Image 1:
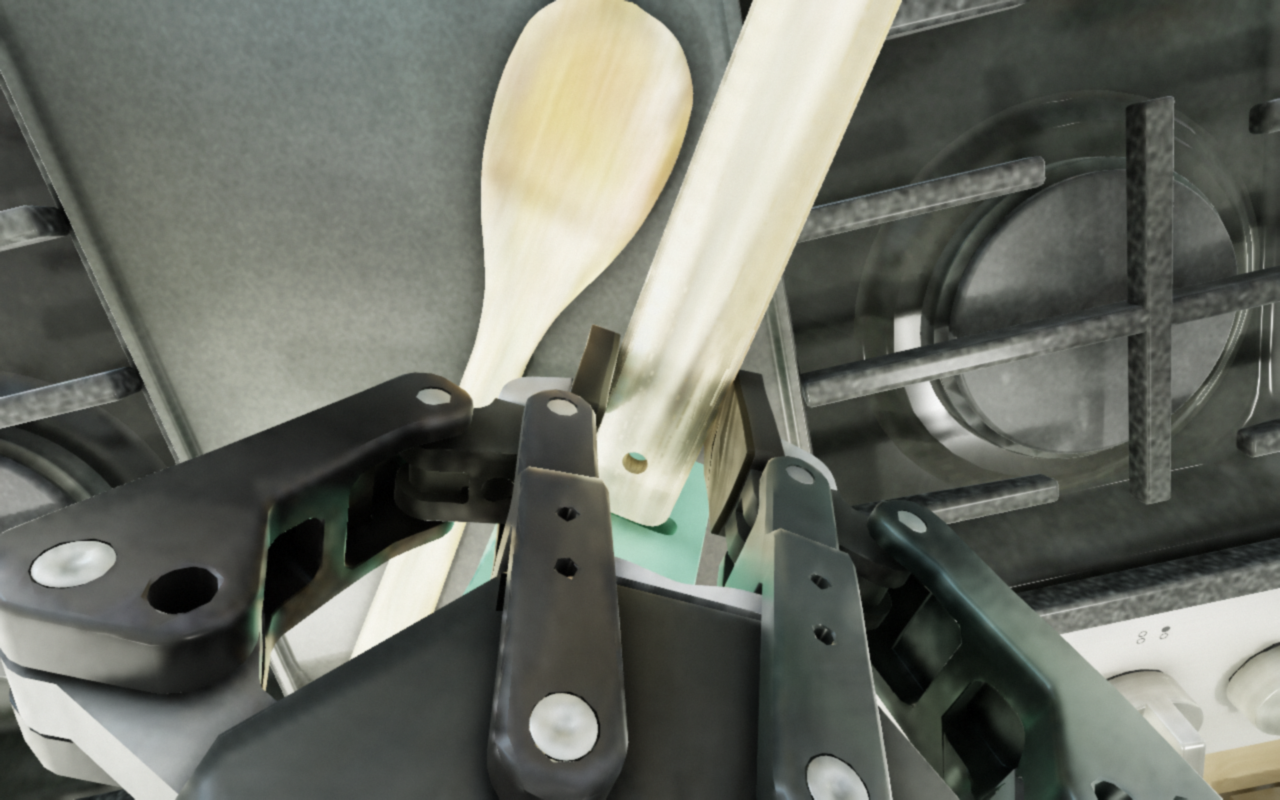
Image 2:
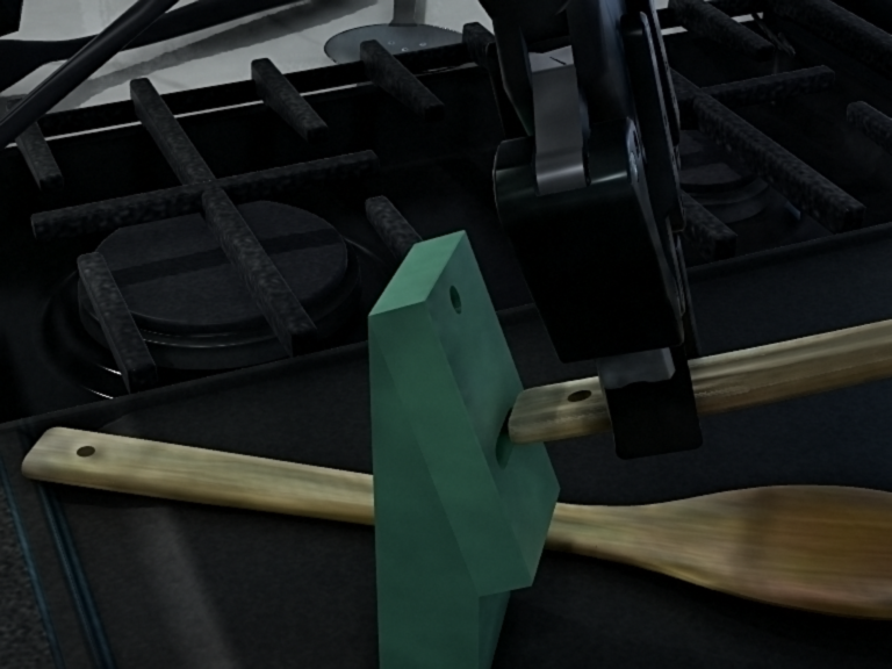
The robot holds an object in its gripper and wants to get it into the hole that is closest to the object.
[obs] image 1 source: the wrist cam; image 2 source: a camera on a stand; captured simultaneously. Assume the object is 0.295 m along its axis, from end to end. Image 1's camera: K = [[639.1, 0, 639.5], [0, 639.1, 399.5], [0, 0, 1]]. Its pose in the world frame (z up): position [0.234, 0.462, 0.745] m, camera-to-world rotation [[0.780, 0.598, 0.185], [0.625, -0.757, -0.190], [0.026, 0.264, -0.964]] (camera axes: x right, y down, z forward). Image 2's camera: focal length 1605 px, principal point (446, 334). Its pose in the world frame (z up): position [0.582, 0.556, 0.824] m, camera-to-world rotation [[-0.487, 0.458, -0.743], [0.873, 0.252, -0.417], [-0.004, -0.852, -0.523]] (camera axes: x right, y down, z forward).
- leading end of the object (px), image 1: (616, 506)
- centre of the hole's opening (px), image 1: (629, 510)
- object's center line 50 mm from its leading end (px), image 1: (679, 352)
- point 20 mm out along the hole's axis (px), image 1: (652, 458)
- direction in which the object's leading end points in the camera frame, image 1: [-0.30, 0.77, 0.56]
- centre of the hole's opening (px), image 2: (507, 437)
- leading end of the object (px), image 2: (515, 418)
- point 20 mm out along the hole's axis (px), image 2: (581, 420)
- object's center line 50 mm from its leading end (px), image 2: (705, 374)
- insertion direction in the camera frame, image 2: [-0.92, 0.24, 0.32]
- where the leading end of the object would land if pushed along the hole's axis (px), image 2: (505, 420)
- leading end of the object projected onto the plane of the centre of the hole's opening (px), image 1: (613, 513)

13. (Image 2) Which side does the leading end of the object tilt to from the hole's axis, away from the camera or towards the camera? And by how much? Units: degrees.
towards, 1°

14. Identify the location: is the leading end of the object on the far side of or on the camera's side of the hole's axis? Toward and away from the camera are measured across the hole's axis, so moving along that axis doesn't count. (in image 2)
far side

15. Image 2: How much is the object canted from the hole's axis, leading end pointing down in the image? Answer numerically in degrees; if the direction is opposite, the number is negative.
-1
